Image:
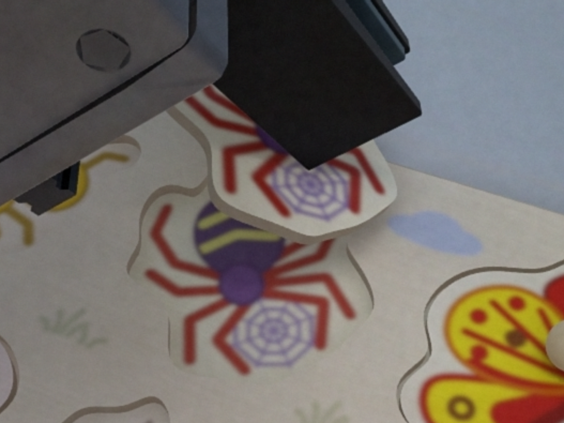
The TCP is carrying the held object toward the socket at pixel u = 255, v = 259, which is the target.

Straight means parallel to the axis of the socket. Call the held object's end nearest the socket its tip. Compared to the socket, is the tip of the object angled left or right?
Left.

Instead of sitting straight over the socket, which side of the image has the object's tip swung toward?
Left

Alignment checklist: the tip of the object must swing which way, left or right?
right

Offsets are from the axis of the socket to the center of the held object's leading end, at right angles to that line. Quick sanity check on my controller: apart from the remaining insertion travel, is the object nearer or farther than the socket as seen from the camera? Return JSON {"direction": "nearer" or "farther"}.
{"direction": "farther"}

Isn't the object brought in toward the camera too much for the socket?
No

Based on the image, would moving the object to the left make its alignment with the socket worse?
No

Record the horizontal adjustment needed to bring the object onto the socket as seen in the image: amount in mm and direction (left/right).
8.1 mm left
